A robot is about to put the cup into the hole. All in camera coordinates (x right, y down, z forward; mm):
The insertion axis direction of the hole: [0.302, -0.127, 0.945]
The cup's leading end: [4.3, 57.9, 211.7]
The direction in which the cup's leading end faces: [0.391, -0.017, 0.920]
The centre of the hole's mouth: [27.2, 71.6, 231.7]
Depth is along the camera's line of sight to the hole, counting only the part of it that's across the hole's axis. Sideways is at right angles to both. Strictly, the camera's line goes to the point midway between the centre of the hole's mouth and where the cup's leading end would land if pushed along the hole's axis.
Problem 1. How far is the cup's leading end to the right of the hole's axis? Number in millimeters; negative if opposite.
-22.1
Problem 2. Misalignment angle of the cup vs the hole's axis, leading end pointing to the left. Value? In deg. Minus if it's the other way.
-7.7
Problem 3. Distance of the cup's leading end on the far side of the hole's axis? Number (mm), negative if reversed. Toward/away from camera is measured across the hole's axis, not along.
-6.9
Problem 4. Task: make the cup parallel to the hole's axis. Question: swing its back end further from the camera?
Yes
